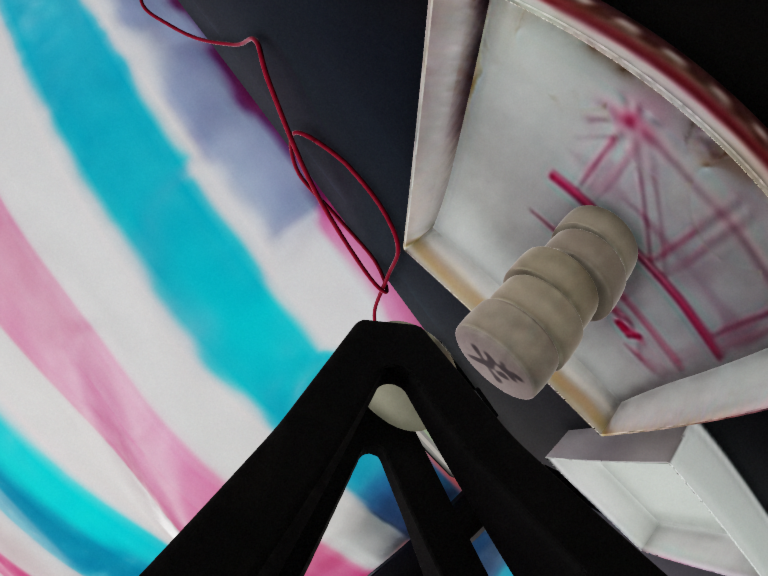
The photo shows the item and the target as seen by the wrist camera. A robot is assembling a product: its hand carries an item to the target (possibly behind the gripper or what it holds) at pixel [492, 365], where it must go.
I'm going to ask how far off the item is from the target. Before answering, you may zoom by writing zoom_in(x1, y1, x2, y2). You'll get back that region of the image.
zoom_in(310, 160, 610, 460)
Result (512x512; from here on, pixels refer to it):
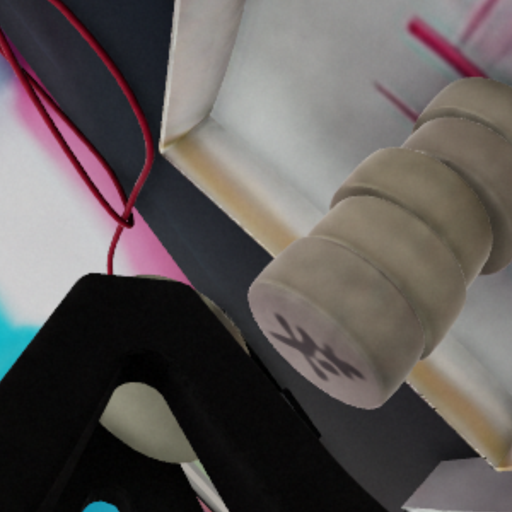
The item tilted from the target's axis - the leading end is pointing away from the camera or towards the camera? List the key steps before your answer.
If it were straight, the item would be seen about 79° from end-on
It's seen about 51° from end-on
Its tail end leans 79 - 51 = 28° towards the camera, so its leading end points away from the camera
=> away
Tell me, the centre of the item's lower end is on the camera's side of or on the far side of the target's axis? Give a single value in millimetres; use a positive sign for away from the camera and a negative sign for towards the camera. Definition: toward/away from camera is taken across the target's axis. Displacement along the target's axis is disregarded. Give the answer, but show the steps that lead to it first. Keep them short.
Leading end at (177, 350), target at (312, 350)
Gap along the axis ≈ 13.2 mm
Pushed straight on, it lands at (238, 290)
Its miss has a component of 7.1 px away from the camera
Scale that way ≈ 2.24 px/mm
Offset = 7.1 / 2.24 = 3.2 mm
=> 3.2
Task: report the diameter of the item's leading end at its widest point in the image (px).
180 px
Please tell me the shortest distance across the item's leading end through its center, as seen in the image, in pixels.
114 px
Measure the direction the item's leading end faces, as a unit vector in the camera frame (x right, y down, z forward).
[0.60, -0.42, 0.68]
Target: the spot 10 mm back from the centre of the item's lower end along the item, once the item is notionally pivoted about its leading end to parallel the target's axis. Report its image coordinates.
(127, 398)
